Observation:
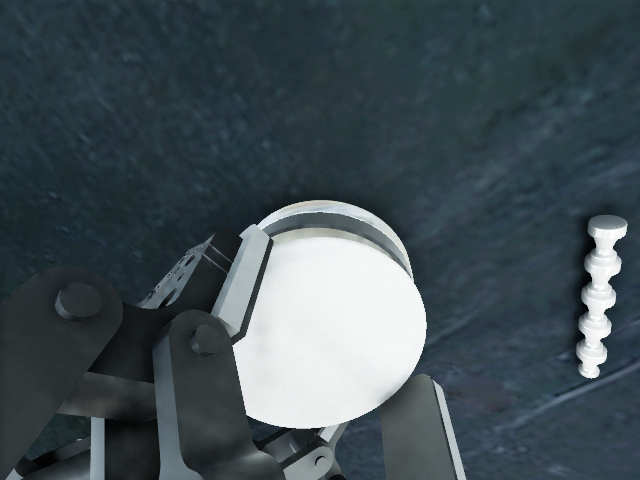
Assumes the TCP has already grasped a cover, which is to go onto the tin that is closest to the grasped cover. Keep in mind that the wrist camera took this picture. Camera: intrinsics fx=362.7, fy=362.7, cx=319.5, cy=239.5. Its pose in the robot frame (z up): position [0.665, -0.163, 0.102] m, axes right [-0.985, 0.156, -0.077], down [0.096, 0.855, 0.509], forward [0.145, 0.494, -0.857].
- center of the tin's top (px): (320, 306)
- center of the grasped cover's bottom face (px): (315, 340)
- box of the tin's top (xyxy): [229, 223, 415, 370]
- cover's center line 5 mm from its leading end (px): (317, 350)
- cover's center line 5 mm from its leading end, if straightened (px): (314, 351)
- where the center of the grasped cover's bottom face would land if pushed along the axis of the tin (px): (320, 296)
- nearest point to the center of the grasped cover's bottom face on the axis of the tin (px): (315, 351)
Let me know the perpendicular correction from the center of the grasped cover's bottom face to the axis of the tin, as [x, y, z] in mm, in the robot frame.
[0.9, 5.2, 0.0]
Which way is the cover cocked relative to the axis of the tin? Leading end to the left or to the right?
left
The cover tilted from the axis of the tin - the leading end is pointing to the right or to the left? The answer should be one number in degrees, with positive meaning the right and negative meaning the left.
-10.3
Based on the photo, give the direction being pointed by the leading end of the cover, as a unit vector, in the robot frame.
[0.21, 0.12, -0.97]
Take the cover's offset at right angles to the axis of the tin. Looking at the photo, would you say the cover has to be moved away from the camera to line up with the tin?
Yes
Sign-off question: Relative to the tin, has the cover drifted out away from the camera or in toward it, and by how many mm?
In toward the camera, 5 mm
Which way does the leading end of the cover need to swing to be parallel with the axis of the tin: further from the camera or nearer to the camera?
nearer
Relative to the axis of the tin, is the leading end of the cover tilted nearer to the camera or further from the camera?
further
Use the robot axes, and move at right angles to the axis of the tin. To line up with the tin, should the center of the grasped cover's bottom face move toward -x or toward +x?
+x
